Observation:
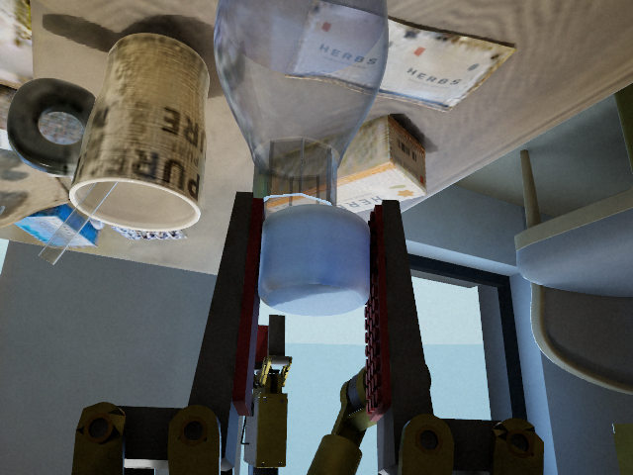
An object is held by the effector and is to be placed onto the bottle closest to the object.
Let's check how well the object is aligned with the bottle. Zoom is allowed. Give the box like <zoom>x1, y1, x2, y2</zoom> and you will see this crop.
<zoom>170, 120, 440, 390</zoom>
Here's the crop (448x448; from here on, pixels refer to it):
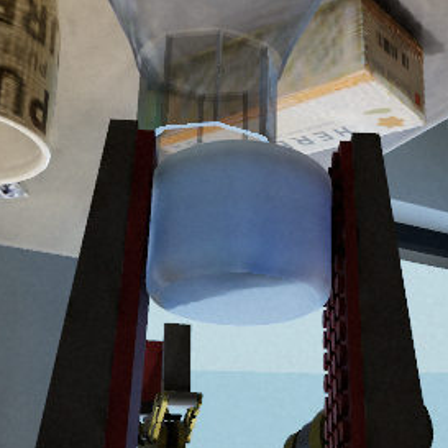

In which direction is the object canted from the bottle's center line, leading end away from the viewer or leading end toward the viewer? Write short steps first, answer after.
If it were straight, the object would be seen about 68° from end-on
It's seen about 62° from end-on
Its rear end leans 68 - 62 = 6° toward the viewer, so its leading end points away from the viewer
Answer: Away

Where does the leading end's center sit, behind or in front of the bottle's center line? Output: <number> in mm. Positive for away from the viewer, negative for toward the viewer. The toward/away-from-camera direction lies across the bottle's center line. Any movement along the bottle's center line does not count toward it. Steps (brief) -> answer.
Leading end at (241, 181), bottle at (206, 152)
Gap along the axis ≈ 7.4 mm
Pushed straight on, it lands at (242, 144)
Its miss has a component of 10.0 px toward the viewer
Scale that way ≈ 2.25 px/mm
Offset = 10.0 / 2.25 = 4.4 mm
Answer: -4.4

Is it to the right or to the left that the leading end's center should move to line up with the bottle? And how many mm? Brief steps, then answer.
Leading end at (241, 181), bottle at (206, 152)
Gap along the axis ≈ 7.4 mm
Pushed straight on, it lands at (242, 144)
Its miss has a component of 36.1 px to the right
Scale that way ≈ 5.43 px/mm
Offset = 36.1 / 5.43 = 6.6 mm
Answer: 6.6 mm left
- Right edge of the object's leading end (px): (330, 185)
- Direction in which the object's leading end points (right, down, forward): [0.03, -0.89, 0.45]
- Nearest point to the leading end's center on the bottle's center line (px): (204, 189)
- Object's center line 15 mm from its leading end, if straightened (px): (239, 262)
